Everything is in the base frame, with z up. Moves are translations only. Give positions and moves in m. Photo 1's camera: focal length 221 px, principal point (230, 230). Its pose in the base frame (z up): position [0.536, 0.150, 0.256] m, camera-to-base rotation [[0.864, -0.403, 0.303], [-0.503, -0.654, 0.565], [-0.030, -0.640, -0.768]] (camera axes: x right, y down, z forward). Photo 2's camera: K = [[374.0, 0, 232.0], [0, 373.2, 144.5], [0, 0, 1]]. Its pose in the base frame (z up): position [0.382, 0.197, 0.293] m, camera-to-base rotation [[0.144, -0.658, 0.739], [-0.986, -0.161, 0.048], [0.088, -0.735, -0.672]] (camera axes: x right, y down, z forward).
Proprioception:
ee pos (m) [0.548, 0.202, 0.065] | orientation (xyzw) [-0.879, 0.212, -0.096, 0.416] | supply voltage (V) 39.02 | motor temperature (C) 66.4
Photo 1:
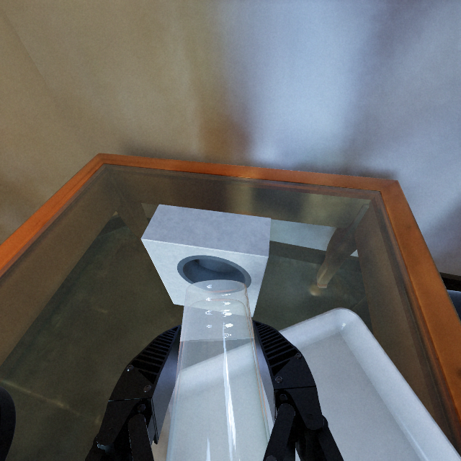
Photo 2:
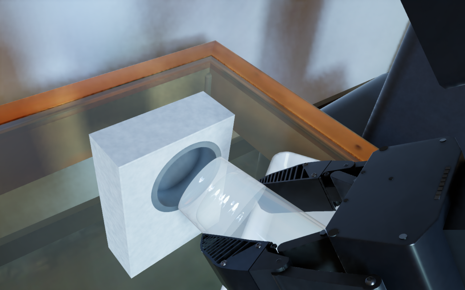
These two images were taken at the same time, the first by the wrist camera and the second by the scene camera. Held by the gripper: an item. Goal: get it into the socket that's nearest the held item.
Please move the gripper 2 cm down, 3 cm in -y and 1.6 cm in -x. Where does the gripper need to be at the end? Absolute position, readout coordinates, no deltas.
[0.532, 0.172, 0.045]
